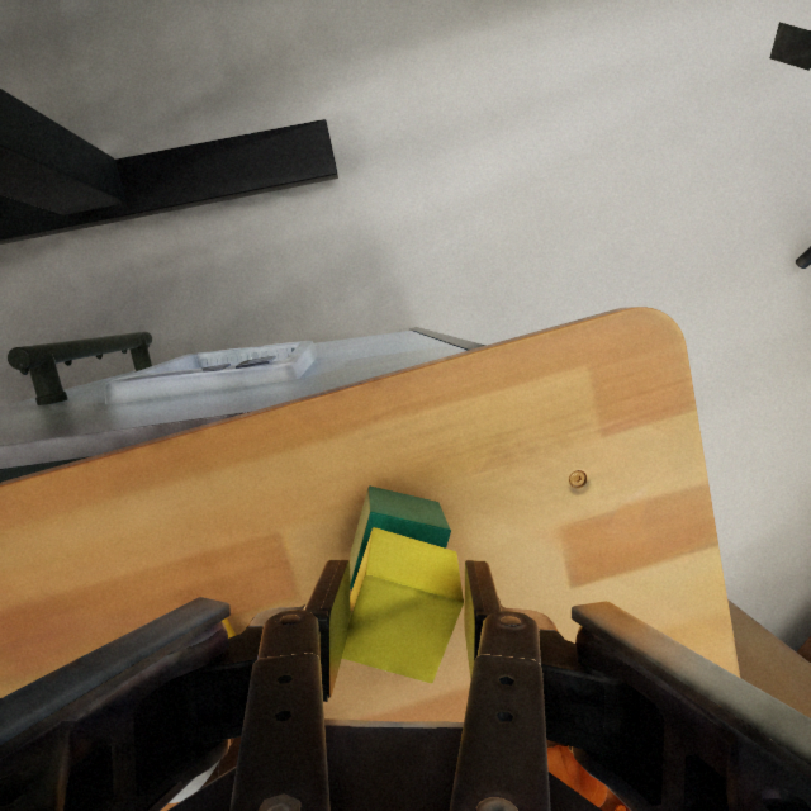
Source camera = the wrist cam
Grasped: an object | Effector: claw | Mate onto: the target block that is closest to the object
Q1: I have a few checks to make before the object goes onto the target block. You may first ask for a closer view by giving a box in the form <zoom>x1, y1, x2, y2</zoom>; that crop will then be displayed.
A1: <zoom>310, 500, 480, 670</zoom>
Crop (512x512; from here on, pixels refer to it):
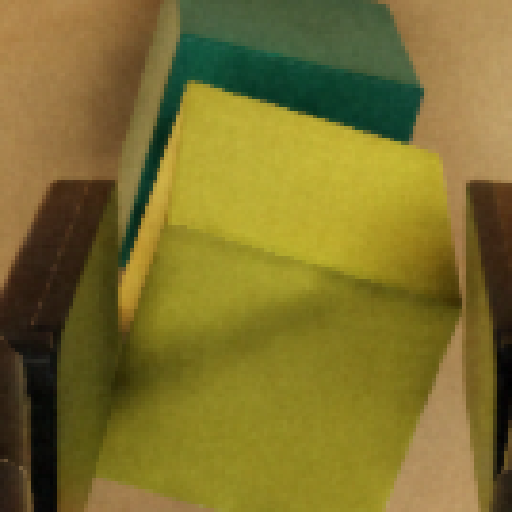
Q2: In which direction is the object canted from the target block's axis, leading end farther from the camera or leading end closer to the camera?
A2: Closer
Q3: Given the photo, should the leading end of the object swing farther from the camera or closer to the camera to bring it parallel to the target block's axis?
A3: Farther
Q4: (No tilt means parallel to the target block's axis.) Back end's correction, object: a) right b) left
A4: a
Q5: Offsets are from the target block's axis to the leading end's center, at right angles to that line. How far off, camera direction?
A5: 3 mm too far from the camera.
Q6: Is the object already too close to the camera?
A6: No
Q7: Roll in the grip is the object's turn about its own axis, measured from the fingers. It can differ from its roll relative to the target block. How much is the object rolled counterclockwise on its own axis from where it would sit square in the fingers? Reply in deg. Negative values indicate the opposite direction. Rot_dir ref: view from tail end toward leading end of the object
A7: -17.6
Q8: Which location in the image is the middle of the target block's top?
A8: (271, 180)
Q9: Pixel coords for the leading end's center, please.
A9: (276, 227)
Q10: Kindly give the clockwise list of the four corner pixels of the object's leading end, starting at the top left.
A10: (189, 77), (442, 152), (360, 371), (115, 300)
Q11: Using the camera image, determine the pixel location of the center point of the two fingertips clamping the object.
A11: (287, 255)
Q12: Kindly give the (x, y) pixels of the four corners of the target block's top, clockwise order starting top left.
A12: (179, 32), (428, 89), (358, 322), (113, 270)
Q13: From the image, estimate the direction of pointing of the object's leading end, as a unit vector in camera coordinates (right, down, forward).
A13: [0.02, -0.24, 0.97]
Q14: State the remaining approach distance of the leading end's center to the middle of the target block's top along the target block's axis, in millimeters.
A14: 5 mm
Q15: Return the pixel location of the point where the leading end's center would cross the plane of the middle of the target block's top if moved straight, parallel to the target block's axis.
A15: (273, 205)
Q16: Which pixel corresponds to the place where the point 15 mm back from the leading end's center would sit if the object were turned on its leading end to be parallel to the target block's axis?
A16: (288, 297)
